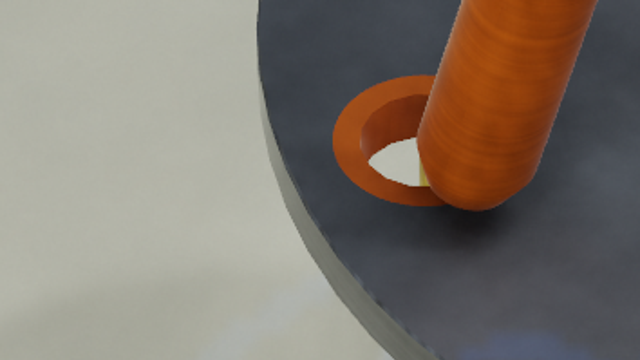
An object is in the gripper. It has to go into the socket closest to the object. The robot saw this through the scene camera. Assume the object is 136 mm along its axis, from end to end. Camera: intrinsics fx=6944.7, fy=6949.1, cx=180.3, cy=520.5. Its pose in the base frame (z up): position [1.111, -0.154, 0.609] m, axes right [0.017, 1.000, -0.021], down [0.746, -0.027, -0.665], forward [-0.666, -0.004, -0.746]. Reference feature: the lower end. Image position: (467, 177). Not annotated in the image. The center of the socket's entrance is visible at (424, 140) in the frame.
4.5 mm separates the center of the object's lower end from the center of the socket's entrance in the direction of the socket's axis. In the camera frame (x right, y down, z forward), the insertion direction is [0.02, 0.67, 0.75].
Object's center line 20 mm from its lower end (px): (516, 37)
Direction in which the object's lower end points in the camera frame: [-0.20, 0.62, 0.76]
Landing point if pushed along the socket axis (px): (467, 209)

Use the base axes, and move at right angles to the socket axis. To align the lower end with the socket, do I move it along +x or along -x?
-x

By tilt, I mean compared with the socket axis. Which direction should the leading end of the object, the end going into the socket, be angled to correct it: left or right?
right

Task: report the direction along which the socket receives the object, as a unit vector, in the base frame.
[0.00, 0.00, -1.00]

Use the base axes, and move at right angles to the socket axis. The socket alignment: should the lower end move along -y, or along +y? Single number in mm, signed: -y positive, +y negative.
3.7

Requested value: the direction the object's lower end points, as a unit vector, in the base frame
[-0.05, -0.22, -0.98]

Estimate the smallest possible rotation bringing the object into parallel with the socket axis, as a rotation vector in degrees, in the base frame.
[13, -3, 0]

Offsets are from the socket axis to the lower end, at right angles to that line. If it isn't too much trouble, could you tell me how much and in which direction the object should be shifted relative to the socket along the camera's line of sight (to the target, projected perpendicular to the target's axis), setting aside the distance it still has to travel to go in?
9.4 mm away from the camera
